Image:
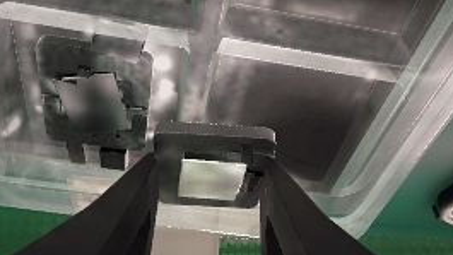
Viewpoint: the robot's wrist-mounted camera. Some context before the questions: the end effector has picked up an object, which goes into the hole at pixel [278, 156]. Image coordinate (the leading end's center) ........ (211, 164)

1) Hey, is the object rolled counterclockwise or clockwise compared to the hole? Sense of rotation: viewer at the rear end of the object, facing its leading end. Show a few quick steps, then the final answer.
Across its leading end, its midline runs from (157, 161) to (265, 167)
Matched to the hole, that would run from (157, 158) to (264, 170)
So it's rolled about 6° counterclockwise
So: Counterclockwise

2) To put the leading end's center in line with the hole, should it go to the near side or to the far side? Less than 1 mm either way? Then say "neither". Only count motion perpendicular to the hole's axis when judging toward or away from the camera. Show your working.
Leading end at (211, 164), hole at (278, 156)
Gap along the axis ≈ 4.0 mm
Pushed straight in, it lands at (212, 152)
Its miss has a component of 3.6 px to the near side
Scale that way ≈ 2.29 px/mm
Offset = 3.6 / 2.29 = 1.6 mm
So: Far side

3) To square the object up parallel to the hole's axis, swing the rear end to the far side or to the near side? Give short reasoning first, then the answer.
If it were straight, the object would be seen about 53° from end-on
It's seen about 61° from end-on
Its rear end leans 61 - 53 = 8° to the far side, so its leading end points to the near side
So: Near side

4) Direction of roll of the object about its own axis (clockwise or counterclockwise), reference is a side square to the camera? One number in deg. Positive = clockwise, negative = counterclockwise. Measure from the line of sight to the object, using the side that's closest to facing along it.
1

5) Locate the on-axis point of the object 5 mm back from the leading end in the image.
(210, 181)

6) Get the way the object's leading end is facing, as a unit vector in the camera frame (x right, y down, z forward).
[0.02, -0.72, 0.69]

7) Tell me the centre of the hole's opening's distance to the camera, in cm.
11.9 cm

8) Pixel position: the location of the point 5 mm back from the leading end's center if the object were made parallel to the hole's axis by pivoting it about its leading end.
(210, 180)
